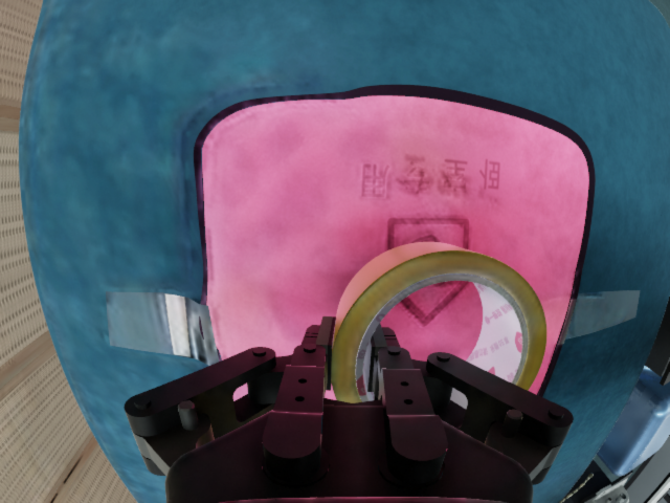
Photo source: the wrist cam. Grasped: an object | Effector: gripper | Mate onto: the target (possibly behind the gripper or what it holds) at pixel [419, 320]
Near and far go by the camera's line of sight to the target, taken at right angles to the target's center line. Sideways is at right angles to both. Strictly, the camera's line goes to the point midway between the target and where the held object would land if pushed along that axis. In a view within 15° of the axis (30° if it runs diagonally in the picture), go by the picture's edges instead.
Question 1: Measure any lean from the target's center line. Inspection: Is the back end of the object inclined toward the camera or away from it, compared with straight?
The back end is inclined 9° toward the camera.
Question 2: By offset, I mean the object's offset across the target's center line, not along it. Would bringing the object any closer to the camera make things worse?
Yes
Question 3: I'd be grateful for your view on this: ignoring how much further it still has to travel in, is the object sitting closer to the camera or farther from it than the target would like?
closer
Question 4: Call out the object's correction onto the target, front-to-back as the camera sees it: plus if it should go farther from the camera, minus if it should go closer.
+13.7 mm
